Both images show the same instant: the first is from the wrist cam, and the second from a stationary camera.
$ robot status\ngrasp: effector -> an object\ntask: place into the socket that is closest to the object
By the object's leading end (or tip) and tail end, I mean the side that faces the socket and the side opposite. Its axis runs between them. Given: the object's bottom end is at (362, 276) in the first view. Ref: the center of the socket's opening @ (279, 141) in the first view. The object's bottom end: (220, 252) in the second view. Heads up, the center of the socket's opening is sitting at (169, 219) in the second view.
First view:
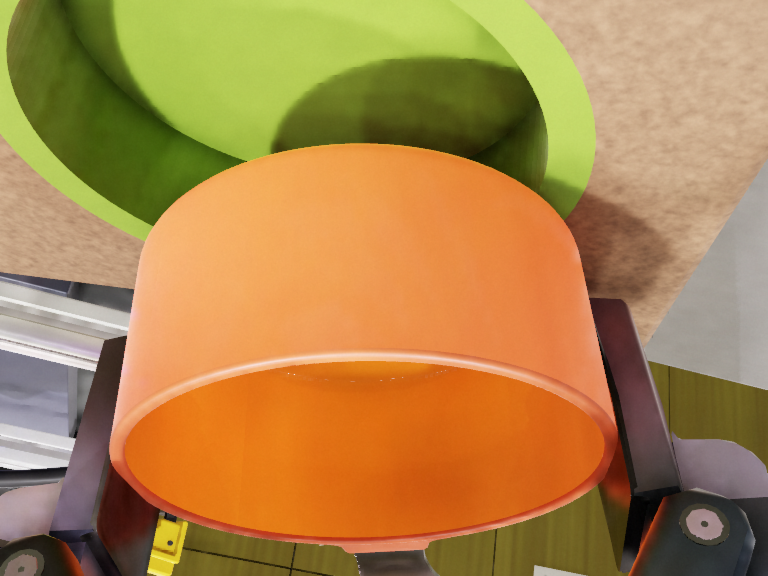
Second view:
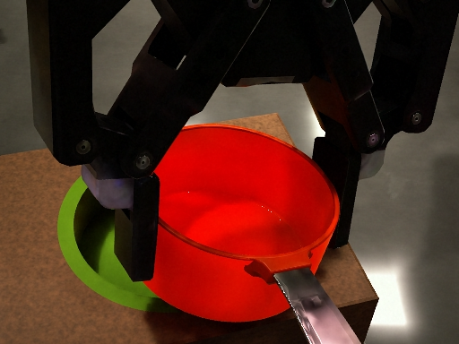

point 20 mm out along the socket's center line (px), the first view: (251, 263)
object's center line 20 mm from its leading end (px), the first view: (364, 386)
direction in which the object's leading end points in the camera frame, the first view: [-0.02, -0.85, 0.52]
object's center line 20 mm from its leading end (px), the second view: (230, 212)
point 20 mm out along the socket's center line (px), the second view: (170, 184)
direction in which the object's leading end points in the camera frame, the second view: [-0.19, 0.78, 0.60]
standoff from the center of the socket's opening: 6 mm
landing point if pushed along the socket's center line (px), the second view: (219, 262)
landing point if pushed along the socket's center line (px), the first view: (368, 243)

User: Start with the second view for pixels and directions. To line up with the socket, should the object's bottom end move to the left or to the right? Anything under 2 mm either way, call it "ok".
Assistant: left

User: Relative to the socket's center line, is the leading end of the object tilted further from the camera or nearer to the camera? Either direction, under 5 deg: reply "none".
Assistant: nearer

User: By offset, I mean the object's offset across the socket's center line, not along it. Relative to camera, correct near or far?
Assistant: Far

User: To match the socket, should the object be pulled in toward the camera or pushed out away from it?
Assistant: Pushed out
